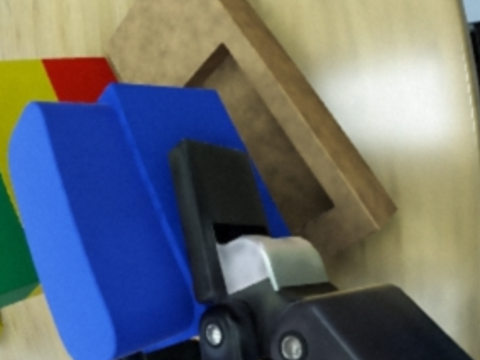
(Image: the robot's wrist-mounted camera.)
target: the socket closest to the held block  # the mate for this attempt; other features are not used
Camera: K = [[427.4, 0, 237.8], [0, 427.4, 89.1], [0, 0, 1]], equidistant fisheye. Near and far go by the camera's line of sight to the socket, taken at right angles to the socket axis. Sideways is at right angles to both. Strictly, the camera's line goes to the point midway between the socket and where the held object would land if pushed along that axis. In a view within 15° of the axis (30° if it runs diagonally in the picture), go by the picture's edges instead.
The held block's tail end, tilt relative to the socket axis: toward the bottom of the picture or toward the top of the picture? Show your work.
Leading end at (227, 202)
50 mm back along its center line: (79, 230)
If it were straight, that would be at (90, 258)
The difference has a component of 30.4 px toward the top of the picture
At about 4.42 px/mm, that's 30.4 / 4.42 = 6.9 mm
Its tail end leans asin(6.9 / 50) = 8° that way, so its leading end points toward the bottom of the picture
Answer: Up
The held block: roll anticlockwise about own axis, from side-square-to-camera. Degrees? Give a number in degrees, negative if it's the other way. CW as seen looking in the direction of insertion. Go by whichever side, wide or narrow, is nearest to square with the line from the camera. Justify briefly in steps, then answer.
Across its leading end, its midline runs from (187, 116) to (274, 296)
Square to the camera, that would run from (206, 103) to (250, 301)
So it's rolled about 18° anticlockwise
Answer: 18
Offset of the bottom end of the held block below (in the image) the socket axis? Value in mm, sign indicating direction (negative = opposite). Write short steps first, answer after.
Leading end at (227, 202), socket at (243, 148)
Gap along the axis ≈ 15.5 mm
Pushed straight in, it lands at (256, 189)
Its miss has a component of 43.1 px toward the bottom of the picture
Scale that way ≈ 3.01 px/mm
Offset = 43.1 / 3.01 = 14.3 mm
Answer: 14.3
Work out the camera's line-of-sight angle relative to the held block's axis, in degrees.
43 deg
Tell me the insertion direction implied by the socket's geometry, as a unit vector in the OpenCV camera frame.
[0.59, -0.07, 0.80]
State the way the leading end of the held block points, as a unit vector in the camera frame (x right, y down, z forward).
[0.65, 0.05, 0.76]
